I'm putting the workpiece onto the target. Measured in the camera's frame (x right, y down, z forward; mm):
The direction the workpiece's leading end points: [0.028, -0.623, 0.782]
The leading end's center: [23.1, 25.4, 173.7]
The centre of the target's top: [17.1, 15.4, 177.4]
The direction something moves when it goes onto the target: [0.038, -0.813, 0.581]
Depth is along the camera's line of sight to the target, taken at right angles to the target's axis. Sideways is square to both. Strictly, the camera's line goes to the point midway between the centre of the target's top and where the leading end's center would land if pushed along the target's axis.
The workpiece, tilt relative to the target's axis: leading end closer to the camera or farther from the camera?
farther
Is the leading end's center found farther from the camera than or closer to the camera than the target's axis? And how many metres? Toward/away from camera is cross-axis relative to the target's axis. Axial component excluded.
0.0035 m farther
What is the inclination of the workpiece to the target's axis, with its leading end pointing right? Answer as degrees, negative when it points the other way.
-2.2
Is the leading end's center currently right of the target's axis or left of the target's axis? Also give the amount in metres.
0.0061 m right
